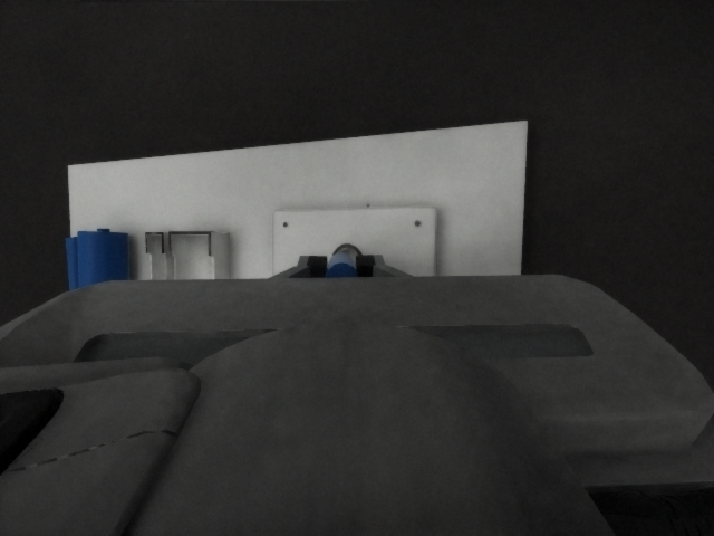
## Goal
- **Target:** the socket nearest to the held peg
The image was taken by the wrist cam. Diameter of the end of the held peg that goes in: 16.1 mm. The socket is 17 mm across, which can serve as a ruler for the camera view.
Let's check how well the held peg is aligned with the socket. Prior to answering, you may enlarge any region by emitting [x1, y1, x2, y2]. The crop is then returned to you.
[260, 220, 390, 350]
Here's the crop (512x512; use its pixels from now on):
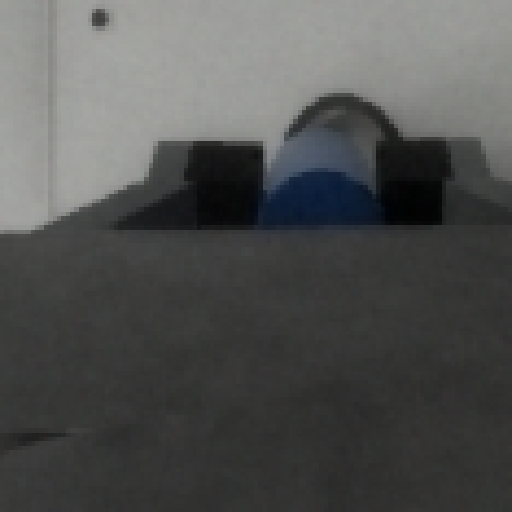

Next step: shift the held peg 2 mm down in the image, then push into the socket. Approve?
No. That move goes the wrong way. Swing the held peg's back end 8° up in the image and 21° farther from the camera, pivoting on its leading end. Shift the held peg 2 mm up in the image. Then push it straight in.
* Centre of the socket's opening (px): (341, 161)
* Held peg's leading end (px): (319, 179)
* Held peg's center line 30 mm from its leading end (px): (319, 212)
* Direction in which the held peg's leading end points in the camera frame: [-0.05, -0.15, 0.99]
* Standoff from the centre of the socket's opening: 10 mm
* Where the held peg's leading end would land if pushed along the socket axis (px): (341, 176)
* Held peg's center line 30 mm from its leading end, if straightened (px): (239, 190)
